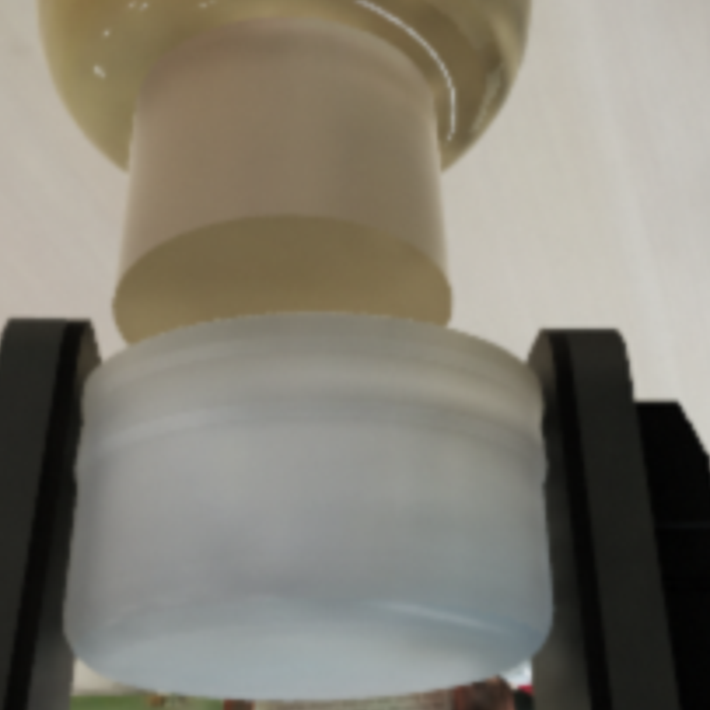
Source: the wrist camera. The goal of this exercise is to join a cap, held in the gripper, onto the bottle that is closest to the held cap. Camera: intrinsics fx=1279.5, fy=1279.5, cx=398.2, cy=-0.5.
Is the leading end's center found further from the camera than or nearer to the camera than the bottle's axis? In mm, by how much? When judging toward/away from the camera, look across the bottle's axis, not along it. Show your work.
Leading end at (313, 403), bottle at (284, 313)
Gap along the axis ≈ 15.3 mm
Pushed straight on, it lands at (312, 259)
Its miss has a component of 54.0 px nearer to the camera
Scale that way ≈ 5.38 px/mm
Offset = 54.0 / 5.38 = 10.0 mm
Answer: 10.0 mm nearer
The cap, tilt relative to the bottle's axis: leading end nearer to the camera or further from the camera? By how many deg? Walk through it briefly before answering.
Leading end at (313, 403)
20 mm back along its center line: (310, 648)
If it were straight, that would be at (315, 639)
The difference has a component of 11.5 px further from the camera
At about 4.35 px/mm, that's 11.5 / 4.35 = 2.6 mm
Its back end leans asin(2.6 / 20) = 7° that way, so its leading end points nearer to the camera
Answer: 7° nearer
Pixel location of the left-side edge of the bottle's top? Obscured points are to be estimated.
(111, 316)
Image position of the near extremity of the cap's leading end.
(316, 310)
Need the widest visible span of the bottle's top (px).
342
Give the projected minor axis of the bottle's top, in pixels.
181
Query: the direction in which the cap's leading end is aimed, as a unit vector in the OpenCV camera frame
[-0.03, -0.80, 0.60]
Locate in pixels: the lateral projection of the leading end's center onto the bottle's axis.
(282, 455)
